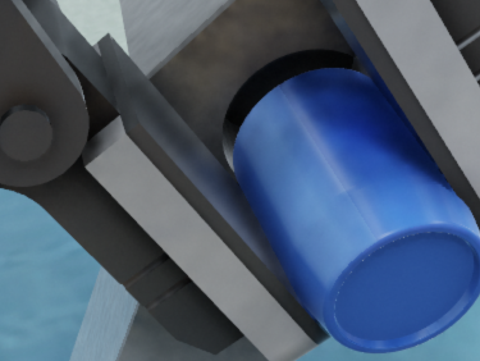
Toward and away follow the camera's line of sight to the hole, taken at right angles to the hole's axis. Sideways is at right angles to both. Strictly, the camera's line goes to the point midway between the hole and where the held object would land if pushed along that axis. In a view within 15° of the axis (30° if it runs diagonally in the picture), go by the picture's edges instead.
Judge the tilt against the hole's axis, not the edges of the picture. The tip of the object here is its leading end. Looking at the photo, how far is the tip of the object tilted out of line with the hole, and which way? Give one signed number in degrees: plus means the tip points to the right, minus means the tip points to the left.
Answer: -6.0°

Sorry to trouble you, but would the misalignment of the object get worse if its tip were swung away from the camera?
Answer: No
